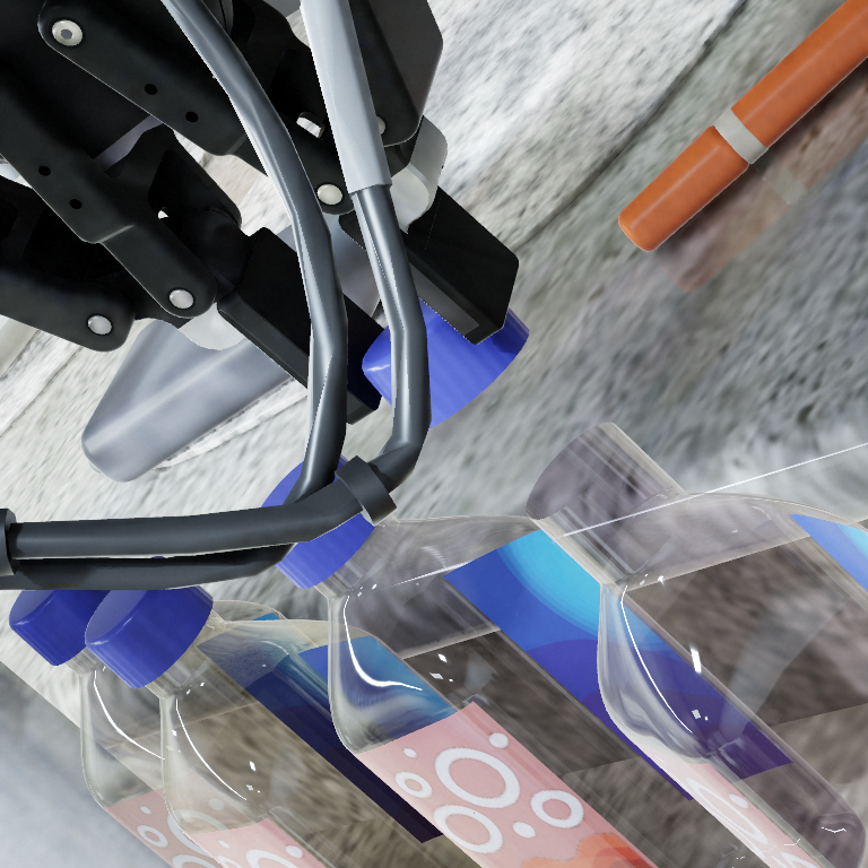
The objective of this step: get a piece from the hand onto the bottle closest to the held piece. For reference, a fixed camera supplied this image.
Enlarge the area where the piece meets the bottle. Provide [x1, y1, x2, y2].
[360, 270, 680, 590]
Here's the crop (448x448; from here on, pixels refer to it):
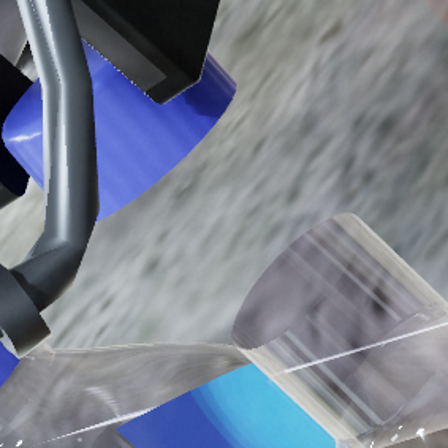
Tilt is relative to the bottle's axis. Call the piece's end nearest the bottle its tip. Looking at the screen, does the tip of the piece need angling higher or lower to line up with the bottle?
Higher
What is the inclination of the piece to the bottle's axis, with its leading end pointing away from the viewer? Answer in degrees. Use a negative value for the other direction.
-5
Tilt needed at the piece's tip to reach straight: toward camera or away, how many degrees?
Away, 5°
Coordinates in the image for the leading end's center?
[153, 152]
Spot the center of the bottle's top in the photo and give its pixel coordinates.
[296, 280]
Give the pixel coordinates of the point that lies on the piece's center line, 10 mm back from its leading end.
[107, 100]
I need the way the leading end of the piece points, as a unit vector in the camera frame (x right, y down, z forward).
[0.65, 0.73, 0.22]
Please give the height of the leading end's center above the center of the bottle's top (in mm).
29.1 mm
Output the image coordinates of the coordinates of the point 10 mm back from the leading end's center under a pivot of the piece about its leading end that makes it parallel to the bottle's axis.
[104, 106]
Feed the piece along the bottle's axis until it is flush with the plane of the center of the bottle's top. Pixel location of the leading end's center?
[293, 284]
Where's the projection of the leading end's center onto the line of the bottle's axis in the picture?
[157, 148]
